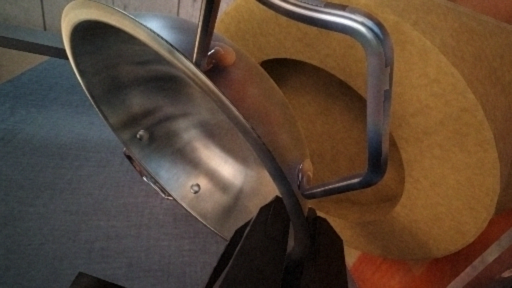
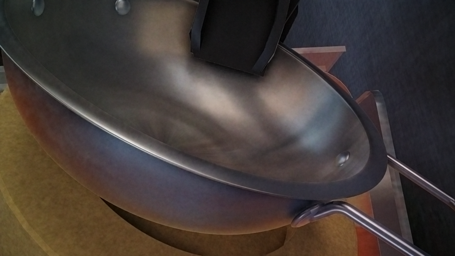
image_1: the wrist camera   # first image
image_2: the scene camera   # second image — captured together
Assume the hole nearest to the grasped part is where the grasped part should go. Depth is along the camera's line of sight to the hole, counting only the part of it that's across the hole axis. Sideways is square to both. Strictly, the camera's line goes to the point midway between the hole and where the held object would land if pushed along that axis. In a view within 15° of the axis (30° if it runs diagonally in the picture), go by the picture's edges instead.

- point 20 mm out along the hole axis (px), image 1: (273, 178)
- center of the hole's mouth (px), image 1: (303, 149)
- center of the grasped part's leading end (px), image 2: (160, 153)
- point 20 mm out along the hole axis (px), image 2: (219, 112)
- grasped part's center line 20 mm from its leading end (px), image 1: (197, 144)
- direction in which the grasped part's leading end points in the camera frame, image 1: [0.60, -0.62, 0.50]
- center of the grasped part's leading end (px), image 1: (234, 112)
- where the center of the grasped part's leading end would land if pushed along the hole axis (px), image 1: (263, 91)
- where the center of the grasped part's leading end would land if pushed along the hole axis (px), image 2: (140, 195)

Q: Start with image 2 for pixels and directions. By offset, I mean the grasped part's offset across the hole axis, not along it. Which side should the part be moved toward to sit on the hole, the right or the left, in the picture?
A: right

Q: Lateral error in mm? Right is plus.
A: -9.6 mm
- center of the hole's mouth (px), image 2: (194, 157)

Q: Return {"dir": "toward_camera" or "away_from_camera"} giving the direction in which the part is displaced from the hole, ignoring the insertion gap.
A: {"dir": "toward_camera"}

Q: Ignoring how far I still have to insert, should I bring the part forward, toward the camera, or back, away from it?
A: I should bring it back.
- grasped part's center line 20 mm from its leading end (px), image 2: (189, 91)

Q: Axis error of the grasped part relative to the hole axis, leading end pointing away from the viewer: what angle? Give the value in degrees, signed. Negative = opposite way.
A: -5

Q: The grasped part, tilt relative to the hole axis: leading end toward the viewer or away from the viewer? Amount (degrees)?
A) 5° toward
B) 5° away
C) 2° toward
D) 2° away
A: A
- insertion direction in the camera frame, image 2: [-0.42, 0.75, 0.51]
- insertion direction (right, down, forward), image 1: [0.67, -0.57, 0.47]
